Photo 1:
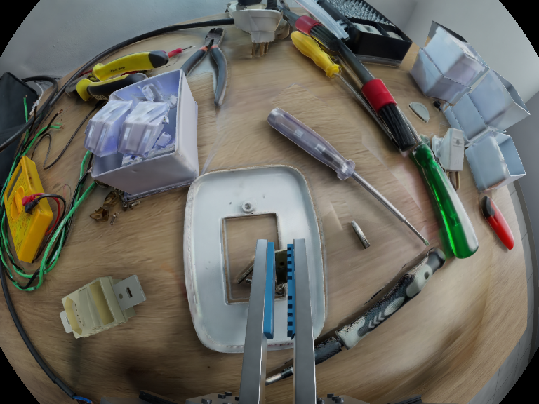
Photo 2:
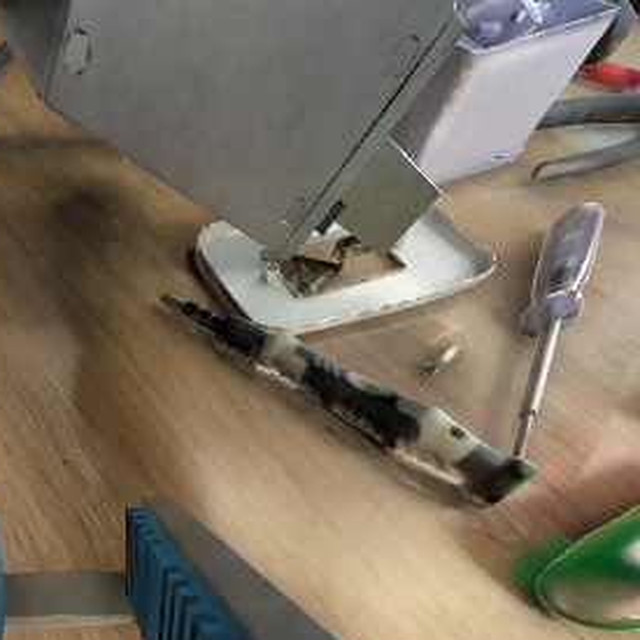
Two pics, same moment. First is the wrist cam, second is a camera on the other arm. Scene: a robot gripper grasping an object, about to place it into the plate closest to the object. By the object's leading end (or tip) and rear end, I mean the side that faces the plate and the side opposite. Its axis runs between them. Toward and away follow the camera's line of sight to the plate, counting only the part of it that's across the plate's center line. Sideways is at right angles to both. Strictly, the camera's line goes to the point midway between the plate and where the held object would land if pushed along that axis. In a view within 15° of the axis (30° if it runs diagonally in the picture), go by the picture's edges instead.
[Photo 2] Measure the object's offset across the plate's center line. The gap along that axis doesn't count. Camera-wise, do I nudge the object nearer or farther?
farther

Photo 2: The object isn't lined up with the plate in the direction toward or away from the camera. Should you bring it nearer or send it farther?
Farther

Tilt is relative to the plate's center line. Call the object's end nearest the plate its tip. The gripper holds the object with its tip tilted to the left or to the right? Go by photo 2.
The tip is tilted to the right.

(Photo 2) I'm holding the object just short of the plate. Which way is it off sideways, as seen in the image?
Right.

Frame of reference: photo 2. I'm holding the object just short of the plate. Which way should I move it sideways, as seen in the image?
Left.

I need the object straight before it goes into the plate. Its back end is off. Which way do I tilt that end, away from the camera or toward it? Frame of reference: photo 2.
Away from the camera.

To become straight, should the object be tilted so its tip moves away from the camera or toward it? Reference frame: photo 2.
It should be tilted so its tip moves toward the camera.

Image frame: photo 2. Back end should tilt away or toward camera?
away
